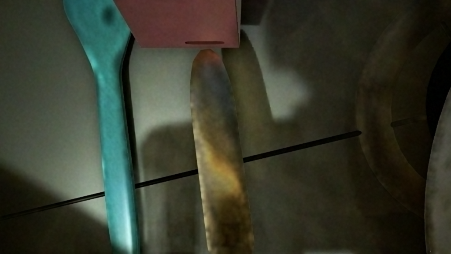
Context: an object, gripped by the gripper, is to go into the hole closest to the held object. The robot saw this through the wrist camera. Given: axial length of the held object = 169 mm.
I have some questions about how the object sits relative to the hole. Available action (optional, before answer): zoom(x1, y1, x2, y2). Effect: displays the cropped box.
zoom(130, 30, 290, 190)
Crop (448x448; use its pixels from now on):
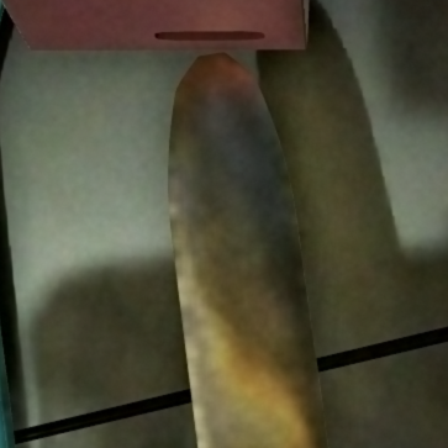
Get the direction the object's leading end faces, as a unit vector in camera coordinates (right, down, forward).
[-0.12, -0.99, 0.12]
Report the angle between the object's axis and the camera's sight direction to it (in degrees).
70
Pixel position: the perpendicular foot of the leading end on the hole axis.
[209, 42]
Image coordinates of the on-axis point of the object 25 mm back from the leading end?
[231, 223]
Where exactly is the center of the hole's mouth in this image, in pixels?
[209, 35]
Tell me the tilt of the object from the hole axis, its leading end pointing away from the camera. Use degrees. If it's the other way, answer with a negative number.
-11
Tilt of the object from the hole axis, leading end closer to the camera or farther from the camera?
Closer
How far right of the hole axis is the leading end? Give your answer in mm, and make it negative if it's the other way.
0.6
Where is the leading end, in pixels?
[212, 54]
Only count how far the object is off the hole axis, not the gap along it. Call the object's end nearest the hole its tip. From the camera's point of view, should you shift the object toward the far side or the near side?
The near side
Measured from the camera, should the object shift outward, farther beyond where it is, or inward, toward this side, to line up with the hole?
Inward
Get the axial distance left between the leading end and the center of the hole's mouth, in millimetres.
1.1
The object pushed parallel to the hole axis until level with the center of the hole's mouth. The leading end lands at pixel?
[212, 47]
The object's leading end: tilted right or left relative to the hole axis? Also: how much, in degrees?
11° left
